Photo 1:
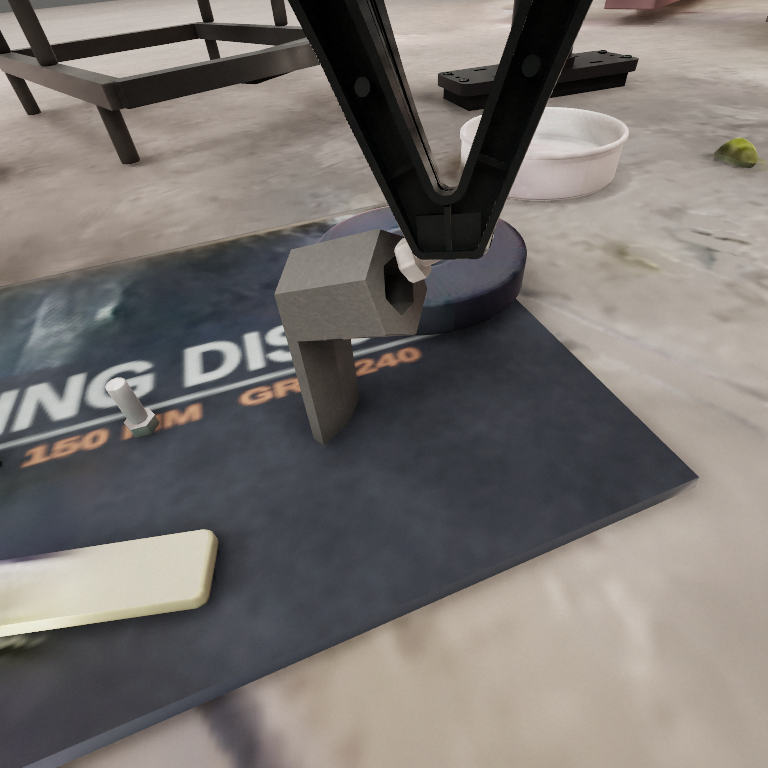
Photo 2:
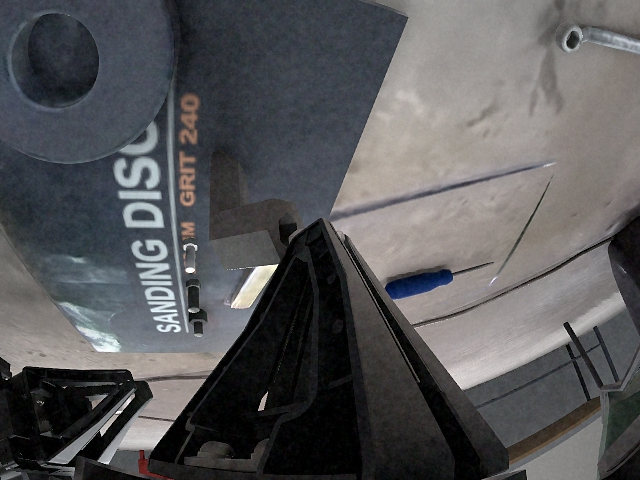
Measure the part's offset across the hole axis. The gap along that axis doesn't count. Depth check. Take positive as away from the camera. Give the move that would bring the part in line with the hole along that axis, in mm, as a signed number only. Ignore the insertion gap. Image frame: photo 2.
+2.2

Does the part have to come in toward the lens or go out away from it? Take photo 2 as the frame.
out

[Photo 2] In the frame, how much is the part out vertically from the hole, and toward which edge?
4.9 mm, toward the bottom edge

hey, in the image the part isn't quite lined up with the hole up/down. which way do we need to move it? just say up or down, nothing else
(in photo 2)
up

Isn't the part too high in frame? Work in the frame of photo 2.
No

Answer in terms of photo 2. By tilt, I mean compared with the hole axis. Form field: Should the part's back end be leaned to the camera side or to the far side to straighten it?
The back end should be leaned 14.8° to the far side.

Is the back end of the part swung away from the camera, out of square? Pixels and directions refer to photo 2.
No
